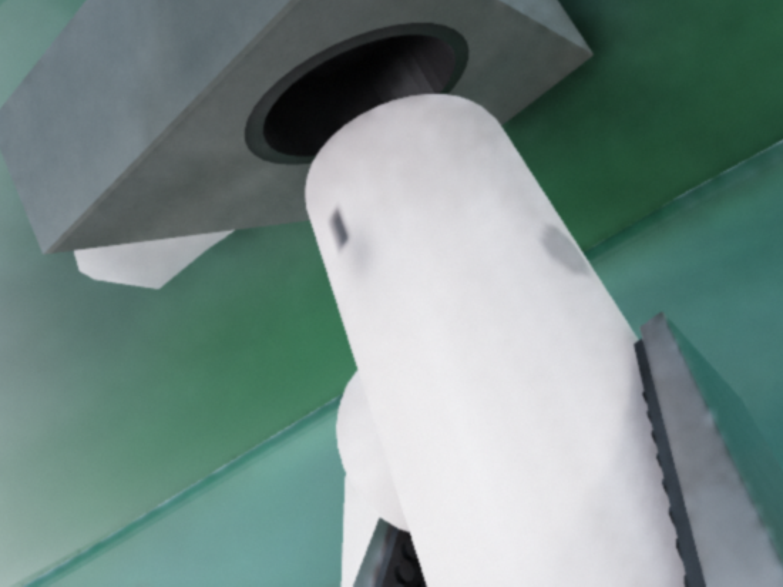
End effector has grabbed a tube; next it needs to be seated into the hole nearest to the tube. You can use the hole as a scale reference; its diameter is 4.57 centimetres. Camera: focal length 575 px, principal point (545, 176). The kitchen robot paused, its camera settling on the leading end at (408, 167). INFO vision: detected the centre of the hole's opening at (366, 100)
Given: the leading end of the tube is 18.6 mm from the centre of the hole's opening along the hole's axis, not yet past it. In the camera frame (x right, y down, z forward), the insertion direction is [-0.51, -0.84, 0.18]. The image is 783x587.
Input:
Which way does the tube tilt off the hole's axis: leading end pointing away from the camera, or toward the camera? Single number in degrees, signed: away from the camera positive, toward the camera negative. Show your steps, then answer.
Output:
If it were straight, the tube would be seen about 72° from end-on
It's seen about 49° from end-on
Its rear end leans 72 - 49 = 23° toward the camera, so its leading end points away from the camera
Final answer: +23
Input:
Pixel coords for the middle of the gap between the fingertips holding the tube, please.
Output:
(553, 460)
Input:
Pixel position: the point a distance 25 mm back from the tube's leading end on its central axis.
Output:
(449, 254)
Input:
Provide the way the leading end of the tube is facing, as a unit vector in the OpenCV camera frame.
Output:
[-0.46, -0.70, 0.55]
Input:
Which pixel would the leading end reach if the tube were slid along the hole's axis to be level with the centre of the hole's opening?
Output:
(369, 99)
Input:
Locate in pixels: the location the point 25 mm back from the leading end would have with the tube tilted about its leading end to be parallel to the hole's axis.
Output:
(462, 264)
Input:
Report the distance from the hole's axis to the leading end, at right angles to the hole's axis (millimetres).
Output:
0.9
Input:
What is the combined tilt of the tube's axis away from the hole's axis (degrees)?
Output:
23
